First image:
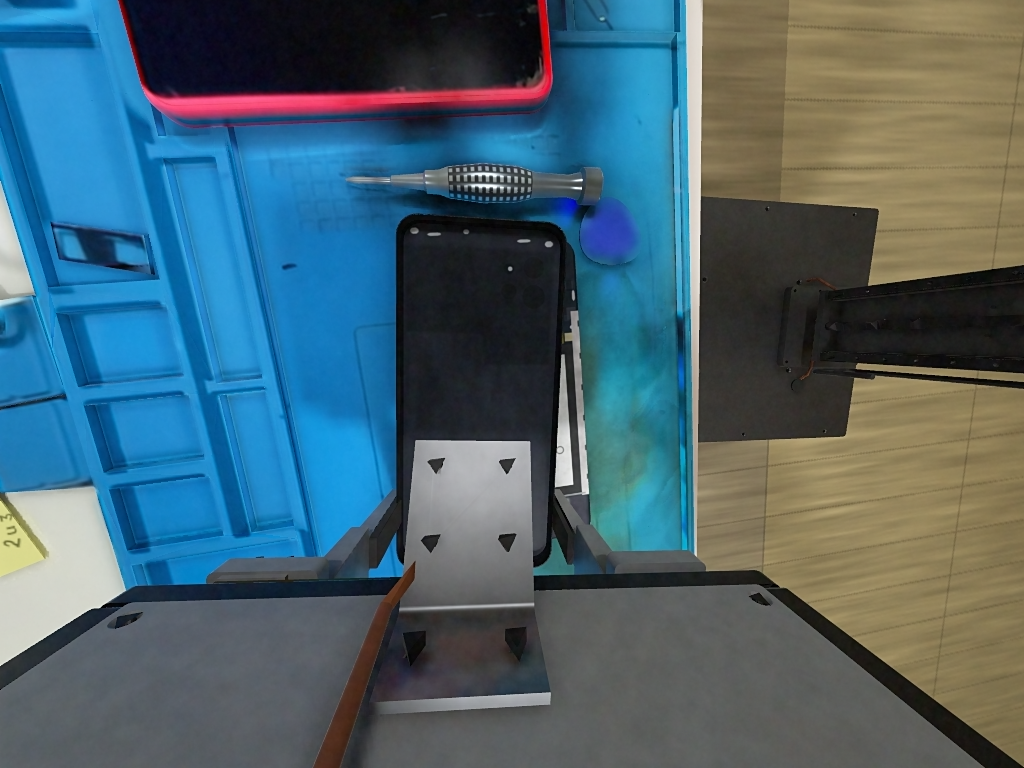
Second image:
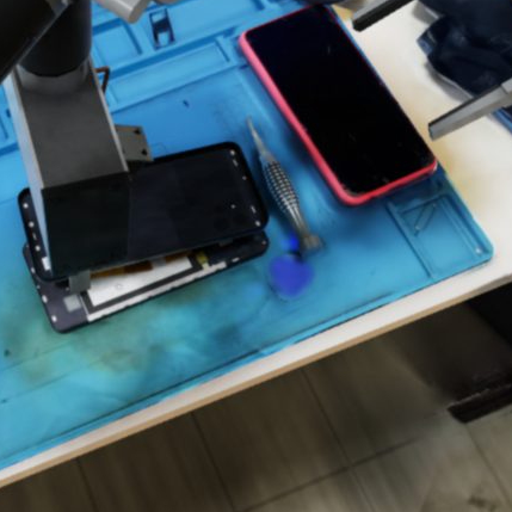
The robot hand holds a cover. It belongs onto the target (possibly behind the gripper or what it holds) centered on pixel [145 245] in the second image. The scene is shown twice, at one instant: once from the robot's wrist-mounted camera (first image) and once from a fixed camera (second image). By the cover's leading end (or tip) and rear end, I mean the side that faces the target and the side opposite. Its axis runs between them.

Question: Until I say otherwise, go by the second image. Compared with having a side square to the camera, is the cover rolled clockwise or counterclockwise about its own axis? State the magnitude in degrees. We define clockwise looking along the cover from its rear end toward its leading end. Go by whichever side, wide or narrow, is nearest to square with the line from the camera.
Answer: Counterclockwise, 16 deg
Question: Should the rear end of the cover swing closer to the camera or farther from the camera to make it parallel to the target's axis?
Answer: Closer
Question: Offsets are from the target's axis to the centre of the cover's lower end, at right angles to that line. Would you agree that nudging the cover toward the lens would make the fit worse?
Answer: No
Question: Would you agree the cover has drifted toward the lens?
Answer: No
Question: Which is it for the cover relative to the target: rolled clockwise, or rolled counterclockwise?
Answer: Clockwise
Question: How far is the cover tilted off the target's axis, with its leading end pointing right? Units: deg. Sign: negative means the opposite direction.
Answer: -1
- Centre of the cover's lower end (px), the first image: [479, 400]
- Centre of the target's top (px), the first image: [516, 403]
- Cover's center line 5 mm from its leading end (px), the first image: [479, 401]
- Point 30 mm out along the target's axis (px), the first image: [526, 416]
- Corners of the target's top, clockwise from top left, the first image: [424, 245], [575, 236], [592, 533], [463, 555]
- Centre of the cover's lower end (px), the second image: [142, 213]
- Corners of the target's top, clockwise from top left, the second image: [18, 243], [228, 163], [274, 248], [55, 335]
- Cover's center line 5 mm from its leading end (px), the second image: [142, 210]
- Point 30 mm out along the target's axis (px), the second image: [145, 226]
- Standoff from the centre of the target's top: 9.7 mm
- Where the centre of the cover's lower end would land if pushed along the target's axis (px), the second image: [142, 220]
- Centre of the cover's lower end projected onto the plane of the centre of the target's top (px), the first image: [478, 396]
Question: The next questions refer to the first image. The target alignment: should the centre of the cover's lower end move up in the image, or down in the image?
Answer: Down
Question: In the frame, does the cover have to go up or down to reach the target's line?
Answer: It has to go down in the frame.
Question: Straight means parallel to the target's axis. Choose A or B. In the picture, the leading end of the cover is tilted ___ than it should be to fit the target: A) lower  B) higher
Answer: A
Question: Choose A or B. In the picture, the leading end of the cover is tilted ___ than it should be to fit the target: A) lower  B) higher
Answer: A
